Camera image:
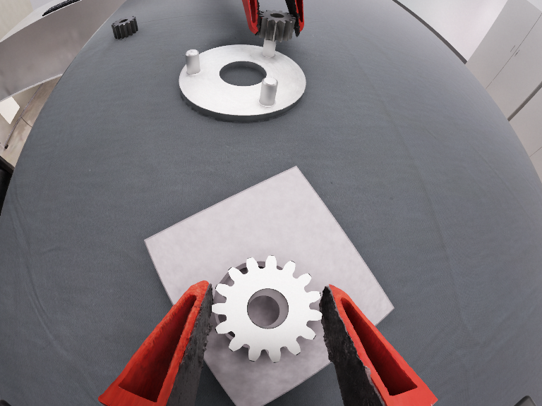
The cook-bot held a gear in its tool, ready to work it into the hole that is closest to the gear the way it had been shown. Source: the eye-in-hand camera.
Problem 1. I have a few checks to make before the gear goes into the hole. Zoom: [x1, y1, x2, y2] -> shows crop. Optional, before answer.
[190, 210, 370, 390]
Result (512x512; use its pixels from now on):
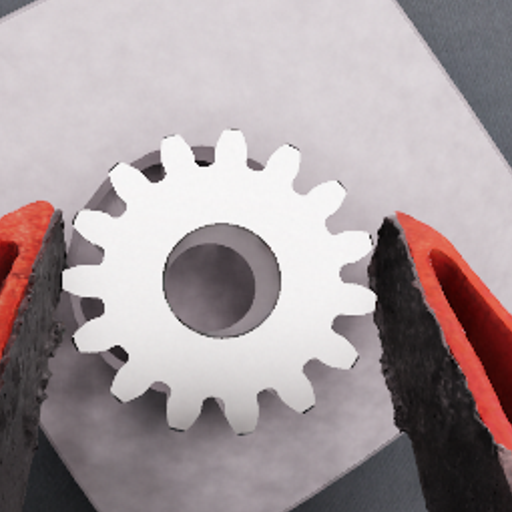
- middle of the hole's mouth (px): (196,270)
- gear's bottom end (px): (210,287)
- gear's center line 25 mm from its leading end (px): (222,280)
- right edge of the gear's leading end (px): (335,284)
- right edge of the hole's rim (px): (323,269)
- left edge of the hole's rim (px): (65,264)
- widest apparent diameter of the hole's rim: 256 px
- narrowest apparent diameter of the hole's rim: 247 px
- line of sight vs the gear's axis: 4.0°
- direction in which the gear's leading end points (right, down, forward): [-0.09, 0.46, 0.88]
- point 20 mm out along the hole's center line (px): (206,268)
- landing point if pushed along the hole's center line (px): (207,286)
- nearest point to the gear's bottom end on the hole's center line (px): (198,270)

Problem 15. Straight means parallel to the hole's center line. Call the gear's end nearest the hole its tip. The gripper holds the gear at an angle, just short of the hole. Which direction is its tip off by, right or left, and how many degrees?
Right, 2.0 degrees

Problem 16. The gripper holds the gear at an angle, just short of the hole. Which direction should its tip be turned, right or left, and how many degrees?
Left, 2.0 degrees

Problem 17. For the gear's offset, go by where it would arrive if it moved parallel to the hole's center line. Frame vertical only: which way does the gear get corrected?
Toward the top

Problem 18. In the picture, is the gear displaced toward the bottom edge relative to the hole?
Yes

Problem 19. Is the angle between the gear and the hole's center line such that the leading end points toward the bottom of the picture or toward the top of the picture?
down

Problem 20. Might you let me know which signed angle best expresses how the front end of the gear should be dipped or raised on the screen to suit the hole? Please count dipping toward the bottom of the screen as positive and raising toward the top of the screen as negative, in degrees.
-2.5°
